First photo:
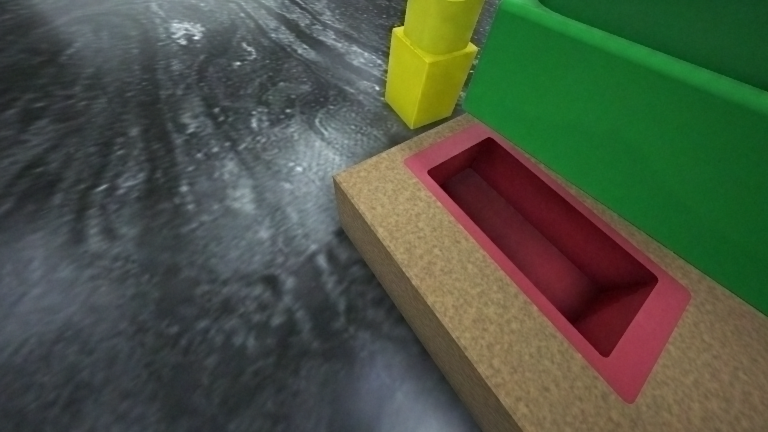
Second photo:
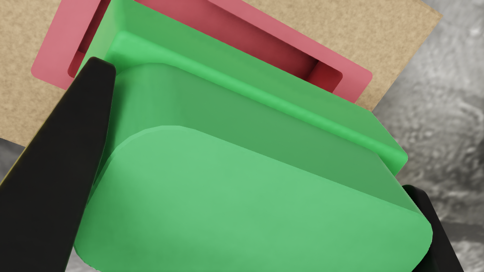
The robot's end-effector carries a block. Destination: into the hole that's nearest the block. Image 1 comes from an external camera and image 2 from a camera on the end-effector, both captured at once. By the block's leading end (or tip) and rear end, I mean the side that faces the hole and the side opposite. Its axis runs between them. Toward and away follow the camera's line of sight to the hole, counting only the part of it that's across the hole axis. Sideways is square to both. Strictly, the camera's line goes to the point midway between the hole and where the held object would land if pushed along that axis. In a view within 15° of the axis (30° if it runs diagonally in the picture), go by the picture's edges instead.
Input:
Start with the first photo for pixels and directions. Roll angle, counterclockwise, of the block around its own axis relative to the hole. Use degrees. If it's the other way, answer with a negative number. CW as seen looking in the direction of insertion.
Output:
1
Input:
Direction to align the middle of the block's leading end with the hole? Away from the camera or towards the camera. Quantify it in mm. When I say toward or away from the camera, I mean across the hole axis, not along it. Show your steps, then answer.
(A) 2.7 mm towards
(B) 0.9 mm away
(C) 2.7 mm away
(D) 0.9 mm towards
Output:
The first photo: leading end at [632, 163], hole at [534, 221]
The second photo: leading end at [223, 120], hole at [211, 74]
Let g be the gap along the axis, d the offset away from the first photo's camera, and s the offset downward in the first photo
s ≈ 1.3 mm
In the first photo it looks 19.8 mm out along the axis: 0.73 g + 0.68 d - 0.01 s = 19.8
In the second photo it looks -0.2 mm across the axis (right is positive): -0.75 d - 0.66 s = -0.2
Solving: g = 28.0 mm, d = -0.9 mm
So: B
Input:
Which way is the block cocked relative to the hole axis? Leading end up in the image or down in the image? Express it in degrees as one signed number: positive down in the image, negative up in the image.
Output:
5
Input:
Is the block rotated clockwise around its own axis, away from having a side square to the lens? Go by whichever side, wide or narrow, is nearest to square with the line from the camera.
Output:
no
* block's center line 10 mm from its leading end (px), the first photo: [694, 117]
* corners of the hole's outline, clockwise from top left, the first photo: [425, 171], [490, 135], [660, 278], [606, 360]
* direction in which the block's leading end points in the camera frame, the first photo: [-0.05, 0.54, 0.84]
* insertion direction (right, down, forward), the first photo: [-0.10, 0.48, 0.87]
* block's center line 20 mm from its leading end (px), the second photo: [244, 175]
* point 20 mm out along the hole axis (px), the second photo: [221, 109]
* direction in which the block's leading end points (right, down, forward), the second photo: [-0.23, -0.53, 0.82]
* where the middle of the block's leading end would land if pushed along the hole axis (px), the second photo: [209, 69]
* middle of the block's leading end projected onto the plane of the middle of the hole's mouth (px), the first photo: [535, 225]
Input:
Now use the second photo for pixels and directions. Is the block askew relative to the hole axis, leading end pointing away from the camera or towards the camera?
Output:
towards
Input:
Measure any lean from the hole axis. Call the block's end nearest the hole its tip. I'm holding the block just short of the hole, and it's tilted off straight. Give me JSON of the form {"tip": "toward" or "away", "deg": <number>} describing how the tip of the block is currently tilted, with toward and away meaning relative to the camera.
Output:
{"tip": "toward", "deg": 3}
